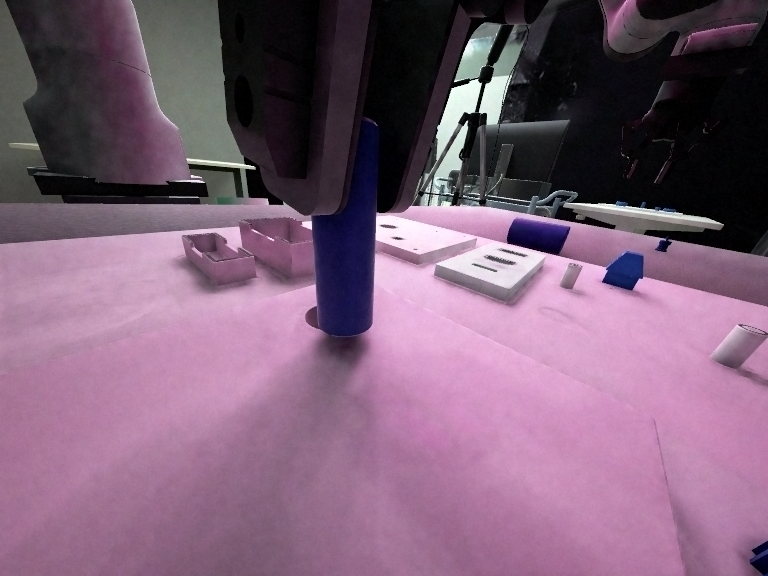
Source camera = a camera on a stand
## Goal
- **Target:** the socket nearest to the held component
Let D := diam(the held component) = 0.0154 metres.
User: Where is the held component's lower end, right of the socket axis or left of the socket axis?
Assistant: Right

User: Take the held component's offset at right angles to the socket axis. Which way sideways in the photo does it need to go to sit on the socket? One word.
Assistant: left

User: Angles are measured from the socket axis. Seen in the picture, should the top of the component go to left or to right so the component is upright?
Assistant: right

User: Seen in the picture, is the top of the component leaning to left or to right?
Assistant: left

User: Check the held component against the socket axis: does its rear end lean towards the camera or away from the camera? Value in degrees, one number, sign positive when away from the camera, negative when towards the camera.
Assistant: 4

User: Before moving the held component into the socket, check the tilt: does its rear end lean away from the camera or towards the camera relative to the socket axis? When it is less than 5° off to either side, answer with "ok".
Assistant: ok

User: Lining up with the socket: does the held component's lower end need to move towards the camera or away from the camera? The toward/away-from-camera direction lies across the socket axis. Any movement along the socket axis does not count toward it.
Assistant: Away

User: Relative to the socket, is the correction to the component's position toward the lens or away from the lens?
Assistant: Away from the lens

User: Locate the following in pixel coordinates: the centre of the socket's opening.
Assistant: (330, 315)

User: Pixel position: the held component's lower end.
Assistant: (345, 323)

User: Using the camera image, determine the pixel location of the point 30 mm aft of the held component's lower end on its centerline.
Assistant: (344, 214)

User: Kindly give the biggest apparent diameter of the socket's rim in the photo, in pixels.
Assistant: 50 px

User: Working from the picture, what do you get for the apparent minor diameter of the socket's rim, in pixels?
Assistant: 26 px

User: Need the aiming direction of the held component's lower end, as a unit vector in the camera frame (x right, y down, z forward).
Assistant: [-0.05, 0.93, 0.37]

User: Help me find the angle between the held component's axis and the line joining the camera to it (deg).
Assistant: 60°

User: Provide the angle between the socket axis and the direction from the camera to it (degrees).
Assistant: 58°

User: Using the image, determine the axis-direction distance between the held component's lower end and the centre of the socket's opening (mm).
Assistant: 4.1 mm

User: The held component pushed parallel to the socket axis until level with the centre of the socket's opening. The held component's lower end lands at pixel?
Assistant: (345, 335)

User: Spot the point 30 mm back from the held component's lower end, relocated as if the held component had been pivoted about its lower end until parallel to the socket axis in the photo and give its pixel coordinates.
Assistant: (350, 216)
